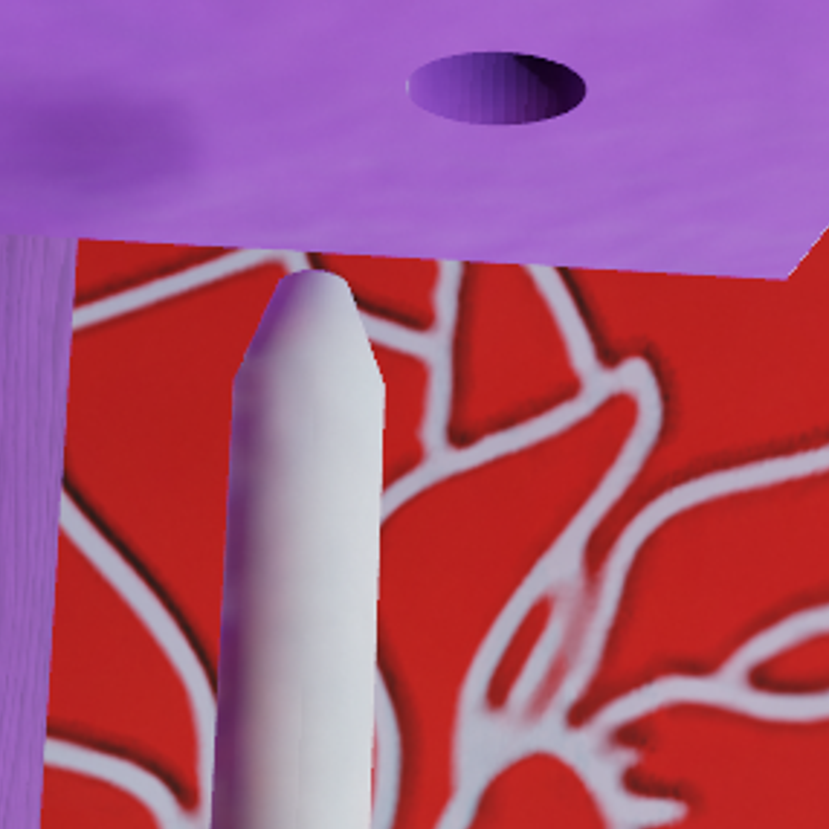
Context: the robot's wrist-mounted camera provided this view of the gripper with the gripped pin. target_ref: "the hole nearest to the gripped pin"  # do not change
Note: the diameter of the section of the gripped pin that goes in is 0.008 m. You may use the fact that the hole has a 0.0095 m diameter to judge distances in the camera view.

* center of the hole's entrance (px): (495, 90)
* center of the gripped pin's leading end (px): (313, 281)
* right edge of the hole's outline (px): (586, 93)
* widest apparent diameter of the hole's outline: 181 px
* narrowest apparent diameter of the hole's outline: 73 px
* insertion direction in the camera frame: [0.05, -0.99, 0.12]
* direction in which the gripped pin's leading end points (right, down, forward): [0.04, -0.97, 0.24]
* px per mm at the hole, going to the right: 19.1
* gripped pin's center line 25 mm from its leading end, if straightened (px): (290, 744)
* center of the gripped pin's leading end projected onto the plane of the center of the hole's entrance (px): (322, 111)
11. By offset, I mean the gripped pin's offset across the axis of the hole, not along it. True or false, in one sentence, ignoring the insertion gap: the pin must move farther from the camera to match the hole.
False, it must not move farther from the camera.
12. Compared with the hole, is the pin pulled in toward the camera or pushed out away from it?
Pushed out
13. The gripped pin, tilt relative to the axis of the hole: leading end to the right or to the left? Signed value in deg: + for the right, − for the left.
-1
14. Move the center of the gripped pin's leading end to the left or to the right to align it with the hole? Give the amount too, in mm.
right, 9.2 mm
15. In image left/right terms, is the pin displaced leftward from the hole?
Yes
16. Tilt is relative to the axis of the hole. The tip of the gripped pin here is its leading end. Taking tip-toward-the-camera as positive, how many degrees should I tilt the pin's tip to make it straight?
7 degrees
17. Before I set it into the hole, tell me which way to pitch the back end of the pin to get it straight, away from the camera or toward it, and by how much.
Away from the camera by 7°
